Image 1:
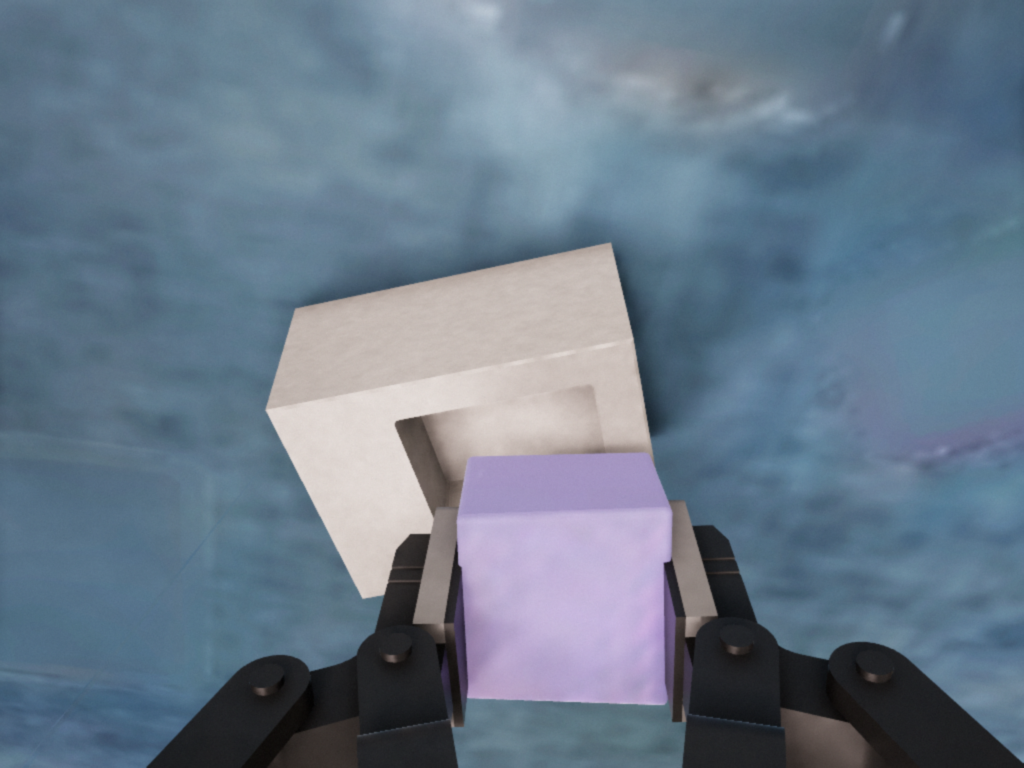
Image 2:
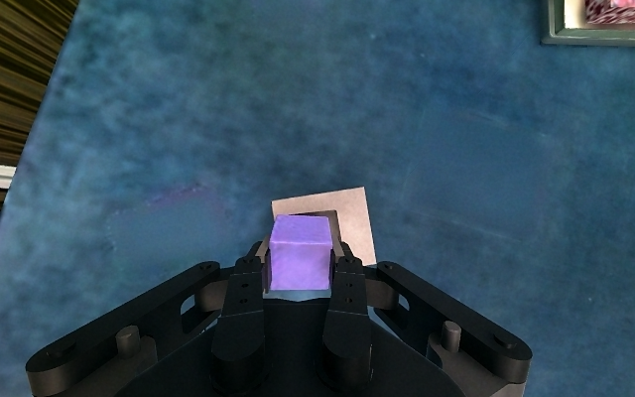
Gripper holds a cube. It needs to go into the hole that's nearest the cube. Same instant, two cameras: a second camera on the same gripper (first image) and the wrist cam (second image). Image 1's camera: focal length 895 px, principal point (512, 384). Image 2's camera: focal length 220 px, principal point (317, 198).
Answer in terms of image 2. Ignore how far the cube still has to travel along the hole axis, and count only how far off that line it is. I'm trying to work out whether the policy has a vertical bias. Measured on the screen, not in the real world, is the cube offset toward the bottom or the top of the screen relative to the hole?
Top

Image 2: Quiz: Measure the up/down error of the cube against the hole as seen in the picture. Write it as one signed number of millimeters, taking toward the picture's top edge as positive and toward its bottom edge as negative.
+2.7 mm

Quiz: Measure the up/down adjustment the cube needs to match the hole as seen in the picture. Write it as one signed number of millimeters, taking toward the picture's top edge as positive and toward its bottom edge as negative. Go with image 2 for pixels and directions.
-2.7 mm

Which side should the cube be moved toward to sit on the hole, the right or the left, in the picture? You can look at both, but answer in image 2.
right

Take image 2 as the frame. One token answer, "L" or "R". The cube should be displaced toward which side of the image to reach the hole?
R

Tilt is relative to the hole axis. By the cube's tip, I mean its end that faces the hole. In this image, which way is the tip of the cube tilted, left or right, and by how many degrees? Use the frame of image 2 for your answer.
Left, 2 degrees

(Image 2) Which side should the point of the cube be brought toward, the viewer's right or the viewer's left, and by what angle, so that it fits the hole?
The viewer's right, 2°

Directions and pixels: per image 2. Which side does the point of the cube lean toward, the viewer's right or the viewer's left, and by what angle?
The viewer's left, 2°

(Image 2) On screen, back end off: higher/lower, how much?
Lower, 27°

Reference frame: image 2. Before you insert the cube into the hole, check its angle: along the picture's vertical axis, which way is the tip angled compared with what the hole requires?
Up

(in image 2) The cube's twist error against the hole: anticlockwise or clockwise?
The twist error is clockwise.

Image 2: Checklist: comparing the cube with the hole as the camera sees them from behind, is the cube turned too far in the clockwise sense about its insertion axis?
Yes
